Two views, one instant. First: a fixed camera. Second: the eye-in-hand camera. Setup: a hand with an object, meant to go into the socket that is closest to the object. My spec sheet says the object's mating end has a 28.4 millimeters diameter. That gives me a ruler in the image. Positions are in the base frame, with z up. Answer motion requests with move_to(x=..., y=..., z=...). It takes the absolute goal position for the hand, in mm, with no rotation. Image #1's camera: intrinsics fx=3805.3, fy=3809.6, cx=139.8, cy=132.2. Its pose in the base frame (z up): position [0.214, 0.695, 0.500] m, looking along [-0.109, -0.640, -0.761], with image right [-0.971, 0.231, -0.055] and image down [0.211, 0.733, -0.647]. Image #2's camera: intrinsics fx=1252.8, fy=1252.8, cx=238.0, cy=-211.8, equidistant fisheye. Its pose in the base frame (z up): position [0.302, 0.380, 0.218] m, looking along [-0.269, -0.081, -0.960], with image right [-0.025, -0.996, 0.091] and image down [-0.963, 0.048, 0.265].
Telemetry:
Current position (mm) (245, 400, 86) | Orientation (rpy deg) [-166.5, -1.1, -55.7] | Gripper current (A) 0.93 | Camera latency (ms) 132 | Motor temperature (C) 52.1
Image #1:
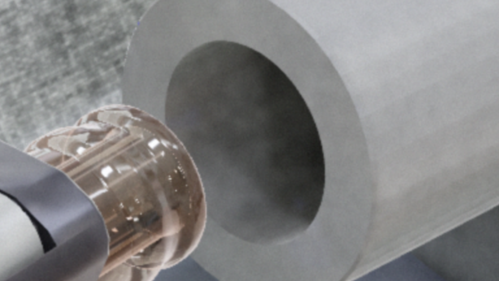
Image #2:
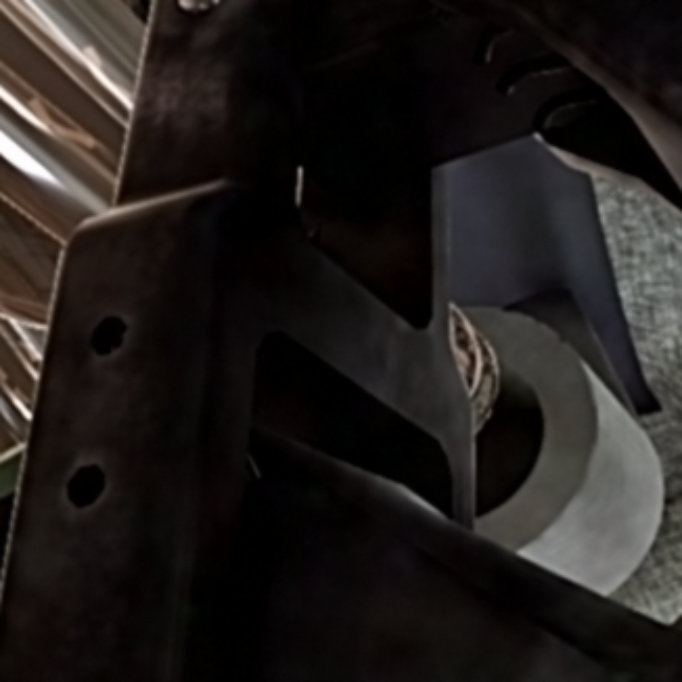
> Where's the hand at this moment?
(245, 400, 86)
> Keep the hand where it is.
move_to(x=245, y=400, z=86)
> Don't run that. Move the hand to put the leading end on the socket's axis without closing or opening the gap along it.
move_to(x=243, y=402, z=87)
